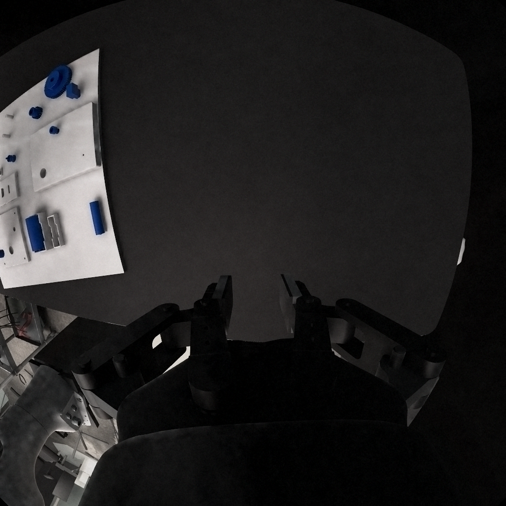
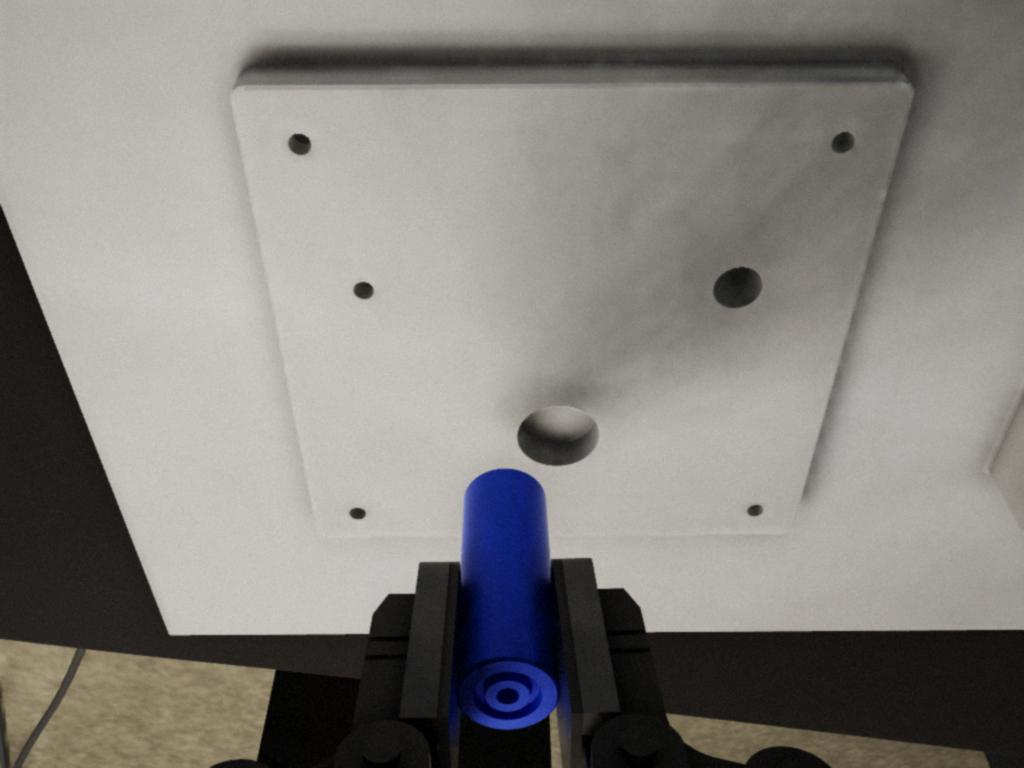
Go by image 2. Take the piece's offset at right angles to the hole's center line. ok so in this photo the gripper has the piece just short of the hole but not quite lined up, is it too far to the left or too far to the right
too far to the left
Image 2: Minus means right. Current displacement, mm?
11.4 mm
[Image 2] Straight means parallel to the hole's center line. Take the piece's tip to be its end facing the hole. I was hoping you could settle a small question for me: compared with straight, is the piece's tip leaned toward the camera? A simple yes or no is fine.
No
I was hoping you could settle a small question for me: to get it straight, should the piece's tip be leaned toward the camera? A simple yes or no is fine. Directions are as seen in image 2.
Yes
